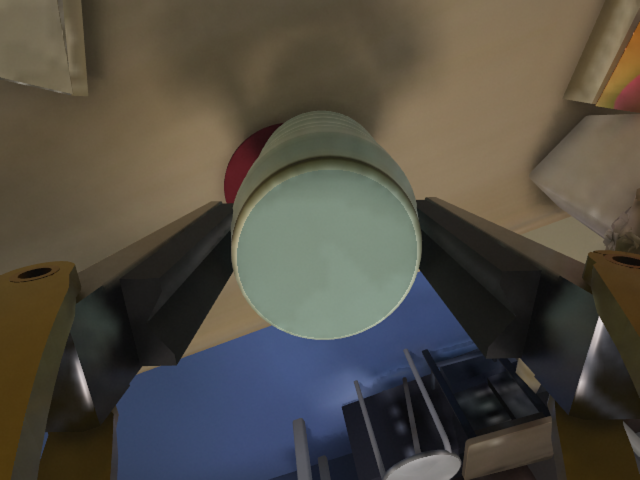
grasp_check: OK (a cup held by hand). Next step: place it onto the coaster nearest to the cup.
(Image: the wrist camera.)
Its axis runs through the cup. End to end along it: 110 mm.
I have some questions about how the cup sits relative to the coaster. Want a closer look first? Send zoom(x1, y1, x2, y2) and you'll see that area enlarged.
zoom(110, 0, 500, 390)
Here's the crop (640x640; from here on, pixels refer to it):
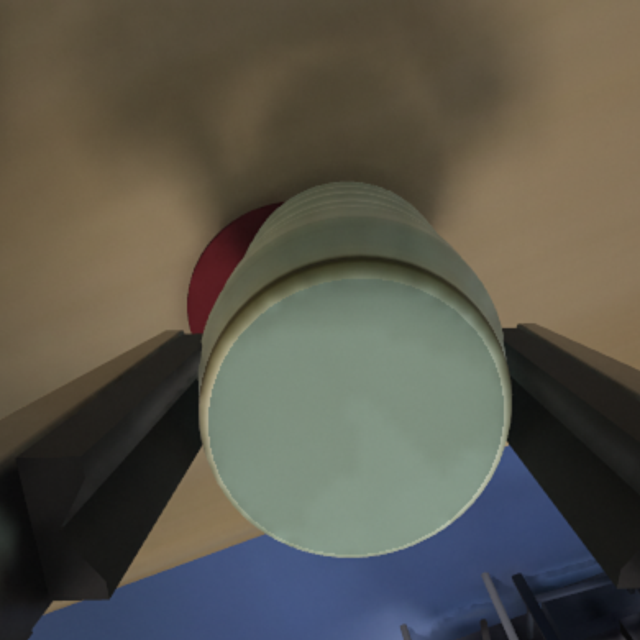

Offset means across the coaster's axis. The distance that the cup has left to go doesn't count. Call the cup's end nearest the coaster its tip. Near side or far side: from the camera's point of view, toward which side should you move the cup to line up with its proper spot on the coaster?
Far side

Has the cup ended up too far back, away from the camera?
No

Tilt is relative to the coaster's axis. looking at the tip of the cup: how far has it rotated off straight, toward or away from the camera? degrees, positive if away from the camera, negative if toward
+10°

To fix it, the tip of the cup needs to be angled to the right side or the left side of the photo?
It needs to be angled to the left side.

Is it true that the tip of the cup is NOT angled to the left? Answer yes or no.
yes
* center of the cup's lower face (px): (345, 298)
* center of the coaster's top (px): (303, 317)
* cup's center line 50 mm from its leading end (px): (350, 336)
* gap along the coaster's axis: 14.2 mm
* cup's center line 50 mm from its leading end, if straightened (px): (372, 356)
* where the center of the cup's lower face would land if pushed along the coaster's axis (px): (339, 286)
